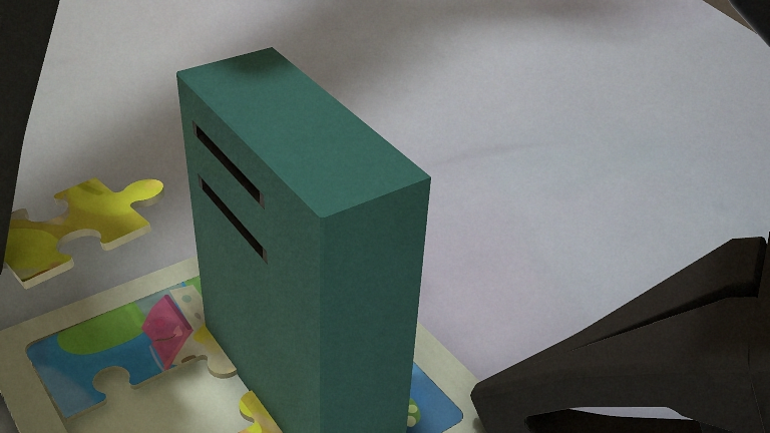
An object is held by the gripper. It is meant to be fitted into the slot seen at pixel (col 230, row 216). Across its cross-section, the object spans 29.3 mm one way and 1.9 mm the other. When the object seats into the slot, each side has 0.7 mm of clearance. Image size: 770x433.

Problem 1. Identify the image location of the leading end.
(161, 185)
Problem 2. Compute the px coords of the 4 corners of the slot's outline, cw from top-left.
(201, 177), (262, 247), (263, 259), (202, 189)
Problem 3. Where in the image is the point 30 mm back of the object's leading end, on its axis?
(42, 238)
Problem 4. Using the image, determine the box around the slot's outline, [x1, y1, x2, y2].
[201, 177, 263, 259]
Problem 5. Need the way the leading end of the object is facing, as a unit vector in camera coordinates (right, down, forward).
[0.76, -0.41, 0.50]
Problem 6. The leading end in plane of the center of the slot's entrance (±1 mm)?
No
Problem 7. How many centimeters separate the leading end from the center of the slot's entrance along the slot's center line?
0.86 cm
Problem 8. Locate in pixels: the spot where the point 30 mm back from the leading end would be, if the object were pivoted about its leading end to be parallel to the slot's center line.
(35, 225)
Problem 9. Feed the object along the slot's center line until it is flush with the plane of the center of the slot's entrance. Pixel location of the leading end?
(194, 174)
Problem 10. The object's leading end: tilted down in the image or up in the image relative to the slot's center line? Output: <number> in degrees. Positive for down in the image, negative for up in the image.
-6
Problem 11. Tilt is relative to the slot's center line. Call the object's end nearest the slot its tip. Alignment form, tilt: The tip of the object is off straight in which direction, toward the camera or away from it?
The tip is off straight by 2° away from the camera.
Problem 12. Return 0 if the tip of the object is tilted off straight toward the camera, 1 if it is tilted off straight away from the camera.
1
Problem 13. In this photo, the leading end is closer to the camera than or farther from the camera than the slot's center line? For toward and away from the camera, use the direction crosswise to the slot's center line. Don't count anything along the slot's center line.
Farther
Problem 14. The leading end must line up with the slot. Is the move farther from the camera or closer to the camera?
Closer
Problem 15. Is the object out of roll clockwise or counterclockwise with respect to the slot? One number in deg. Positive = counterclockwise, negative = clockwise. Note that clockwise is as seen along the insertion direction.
+8
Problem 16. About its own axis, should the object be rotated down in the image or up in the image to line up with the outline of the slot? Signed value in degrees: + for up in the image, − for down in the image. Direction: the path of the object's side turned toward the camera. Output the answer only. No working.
-8
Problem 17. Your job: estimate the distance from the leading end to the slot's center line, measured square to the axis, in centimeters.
1.93 cm
